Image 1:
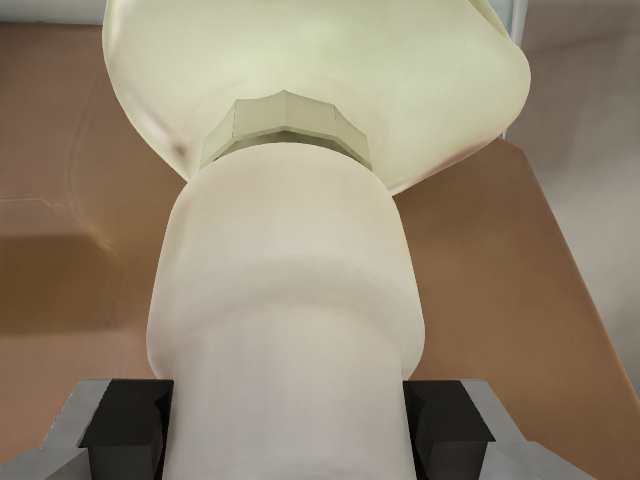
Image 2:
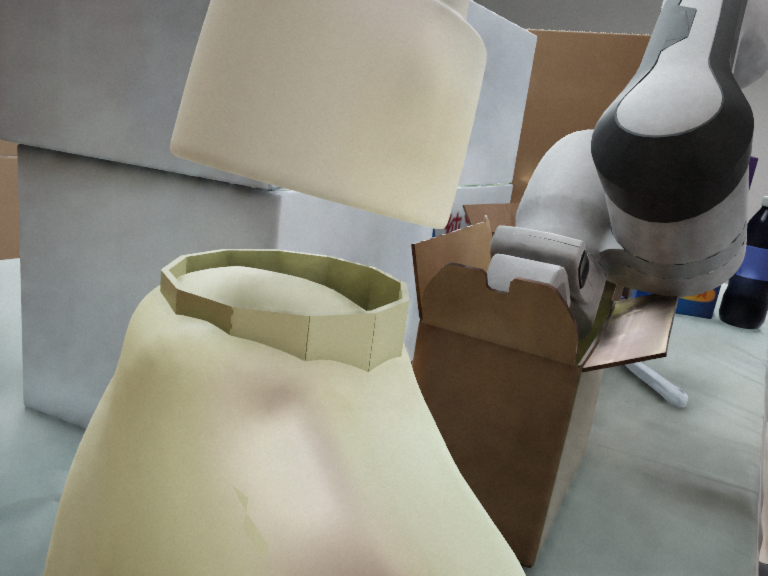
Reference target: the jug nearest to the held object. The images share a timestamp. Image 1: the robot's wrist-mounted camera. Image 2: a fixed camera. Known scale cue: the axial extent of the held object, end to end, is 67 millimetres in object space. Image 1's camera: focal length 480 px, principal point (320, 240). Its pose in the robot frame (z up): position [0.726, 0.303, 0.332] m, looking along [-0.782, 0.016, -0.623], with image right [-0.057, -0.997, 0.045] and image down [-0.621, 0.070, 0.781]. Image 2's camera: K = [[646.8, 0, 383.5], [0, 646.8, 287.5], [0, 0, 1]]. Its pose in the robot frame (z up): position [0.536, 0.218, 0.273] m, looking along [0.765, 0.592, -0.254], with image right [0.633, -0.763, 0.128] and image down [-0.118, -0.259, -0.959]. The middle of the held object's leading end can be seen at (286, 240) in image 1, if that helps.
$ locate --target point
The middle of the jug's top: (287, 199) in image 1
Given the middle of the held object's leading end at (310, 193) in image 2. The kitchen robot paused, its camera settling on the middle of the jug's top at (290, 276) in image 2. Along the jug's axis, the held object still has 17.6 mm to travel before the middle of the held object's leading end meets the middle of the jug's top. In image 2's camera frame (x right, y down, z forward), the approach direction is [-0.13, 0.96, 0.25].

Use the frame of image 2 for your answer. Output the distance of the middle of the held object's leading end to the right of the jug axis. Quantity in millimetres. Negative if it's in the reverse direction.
3

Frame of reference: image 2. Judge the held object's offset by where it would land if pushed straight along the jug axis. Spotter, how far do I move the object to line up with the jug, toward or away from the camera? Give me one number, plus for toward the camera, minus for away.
+2 mm

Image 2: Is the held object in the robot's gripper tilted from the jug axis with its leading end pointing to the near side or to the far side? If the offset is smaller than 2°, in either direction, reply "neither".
Near side

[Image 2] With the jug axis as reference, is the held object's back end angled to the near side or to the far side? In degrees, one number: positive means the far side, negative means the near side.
7
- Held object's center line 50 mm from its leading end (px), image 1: (289, 425)
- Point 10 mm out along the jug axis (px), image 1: (287, 226)
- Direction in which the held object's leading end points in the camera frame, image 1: [-0.06, -0.64, 0.76]
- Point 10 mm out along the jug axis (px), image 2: (294, 230)
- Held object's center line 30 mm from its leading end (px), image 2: (348, 49)
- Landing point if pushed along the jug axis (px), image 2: (302, 275)
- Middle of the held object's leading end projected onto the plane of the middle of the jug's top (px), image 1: (286, 191)
